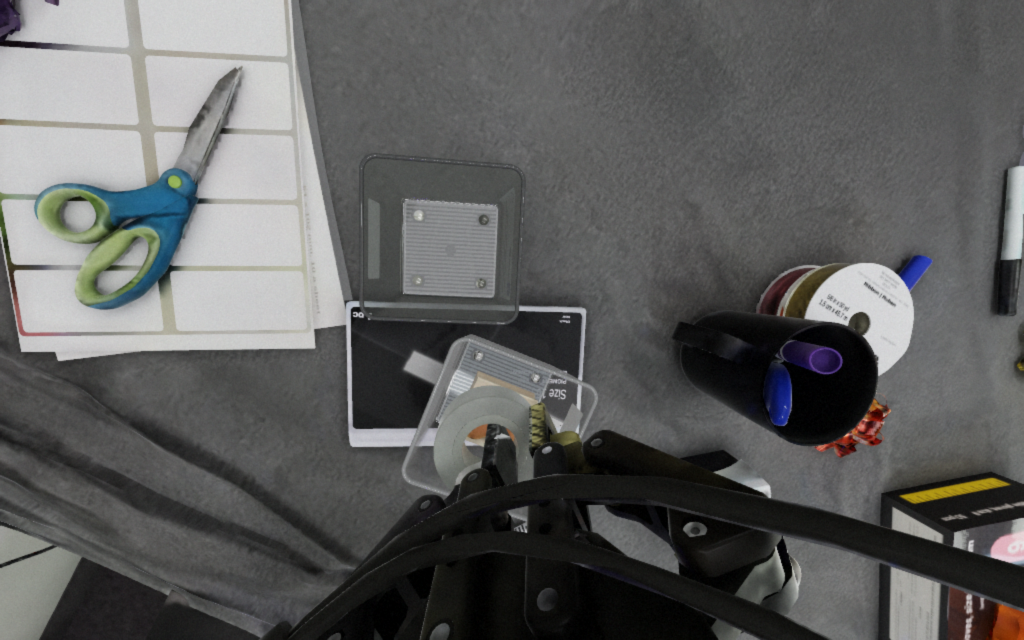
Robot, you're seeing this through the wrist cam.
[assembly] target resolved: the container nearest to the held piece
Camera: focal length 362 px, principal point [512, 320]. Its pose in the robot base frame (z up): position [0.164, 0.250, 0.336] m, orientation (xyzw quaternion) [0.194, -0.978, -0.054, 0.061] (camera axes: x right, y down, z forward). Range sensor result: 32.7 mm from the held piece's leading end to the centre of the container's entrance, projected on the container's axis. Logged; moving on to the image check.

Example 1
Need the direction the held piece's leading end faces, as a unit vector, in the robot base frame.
[-0.02, 0.02, -1.00]

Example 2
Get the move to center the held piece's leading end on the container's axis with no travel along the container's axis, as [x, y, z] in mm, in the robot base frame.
[-13.9, 10.9, 0.0]

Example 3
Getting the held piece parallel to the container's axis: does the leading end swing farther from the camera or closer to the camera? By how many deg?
2° closer
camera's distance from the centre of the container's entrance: 23.8 cm

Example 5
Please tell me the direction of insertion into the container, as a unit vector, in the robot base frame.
[0.00, 0.00, -1.00]

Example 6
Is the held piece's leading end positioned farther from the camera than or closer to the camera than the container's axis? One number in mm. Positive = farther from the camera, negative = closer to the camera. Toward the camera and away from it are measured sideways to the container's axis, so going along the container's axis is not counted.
-16
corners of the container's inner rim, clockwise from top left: [458, 337], [599, 392], [540, 523], [400, 478]

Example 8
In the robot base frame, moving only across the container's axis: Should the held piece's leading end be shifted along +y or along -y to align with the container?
+y

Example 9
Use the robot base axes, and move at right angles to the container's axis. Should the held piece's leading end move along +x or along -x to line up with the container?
-x
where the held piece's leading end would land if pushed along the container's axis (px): [487, 411]
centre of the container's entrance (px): [501, 434]

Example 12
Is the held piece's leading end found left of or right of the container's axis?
left
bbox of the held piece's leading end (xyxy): [437, 385, 539, 483]
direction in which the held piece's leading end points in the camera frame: [-0.09, -0.10, 0.99]
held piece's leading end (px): [489, 434]
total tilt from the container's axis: 2°
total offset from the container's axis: 18 mm
